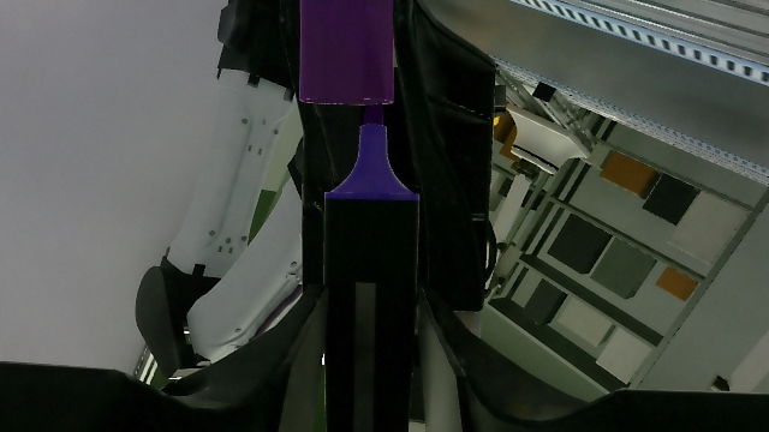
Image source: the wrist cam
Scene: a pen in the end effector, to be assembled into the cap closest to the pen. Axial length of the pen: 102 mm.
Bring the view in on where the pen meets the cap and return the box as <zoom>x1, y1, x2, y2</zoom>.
<zoom>290, 10, 540, 260</zoom>
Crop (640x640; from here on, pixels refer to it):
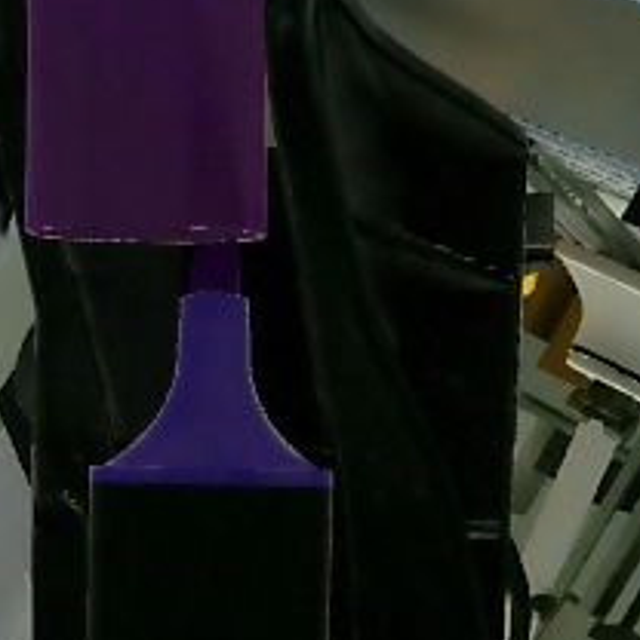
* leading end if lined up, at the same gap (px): (146, 237)
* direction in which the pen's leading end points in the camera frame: [0.02, -1.00, -0.04]
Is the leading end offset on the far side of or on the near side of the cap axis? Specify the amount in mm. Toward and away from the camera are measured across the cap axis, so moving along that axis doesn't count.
Hard to tell from this view: probably between 9 mm to the near side and 5 mm to the far side. I'd look again from closer, or from another side.
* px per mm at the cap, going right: 9.0
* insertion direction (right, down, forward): [0.02, -0.99, -0.12]
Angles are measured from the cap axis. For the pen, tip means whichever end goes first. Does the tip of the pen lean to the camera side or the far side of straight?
It leans to the far side, by 4.3°.
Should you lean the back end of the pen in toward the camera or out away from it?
away
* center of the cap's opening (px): (146, 234)
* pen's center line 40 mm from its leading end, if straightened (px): (212, 588)
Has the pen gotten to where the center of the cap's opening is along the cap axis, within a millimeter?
yes
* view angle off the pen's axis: 79.8°
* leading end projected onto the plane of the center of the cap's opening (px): (217, 236)
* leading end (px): (217, 239)
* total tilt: 4.3°
